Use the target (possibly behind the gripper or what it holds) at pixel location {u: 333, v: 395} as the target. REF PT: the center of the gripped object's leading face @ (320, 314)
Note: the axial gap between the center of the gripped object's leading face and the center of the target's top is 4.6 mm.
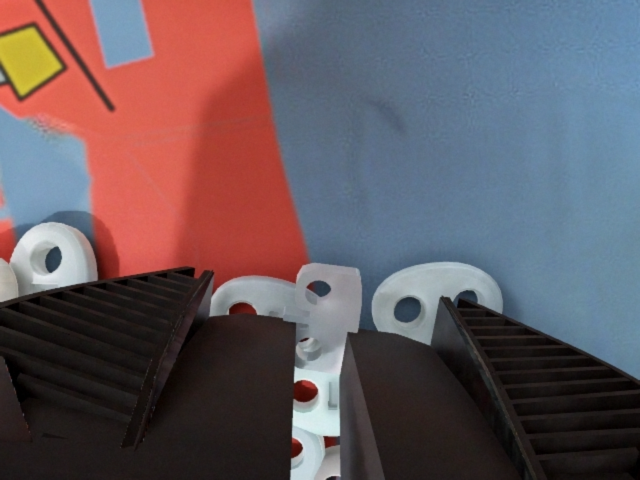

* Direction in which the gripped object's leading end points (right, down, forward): [0.01, -0.34, 0.94]
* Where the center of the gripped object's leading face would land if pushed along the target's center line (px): (320, 309)

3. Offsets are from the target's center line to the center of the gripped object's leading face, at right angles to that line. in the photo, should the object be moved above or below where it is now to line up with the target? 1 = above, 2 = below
2

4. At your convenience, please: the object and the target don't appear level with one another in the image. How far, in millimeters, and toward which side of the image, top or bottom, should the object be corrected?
Toward the bottom, 15.2 mm

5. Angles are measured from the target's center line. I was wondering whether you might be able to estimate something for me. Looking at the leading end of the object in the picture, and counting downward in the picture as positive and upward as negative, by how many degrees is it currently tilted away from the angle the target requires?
-15°

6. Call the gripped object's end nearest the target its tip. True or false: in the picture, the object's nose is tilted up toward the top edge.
True

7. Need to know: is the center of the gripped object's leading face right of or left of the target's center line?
Left

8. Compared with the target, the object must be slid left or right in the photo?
Right
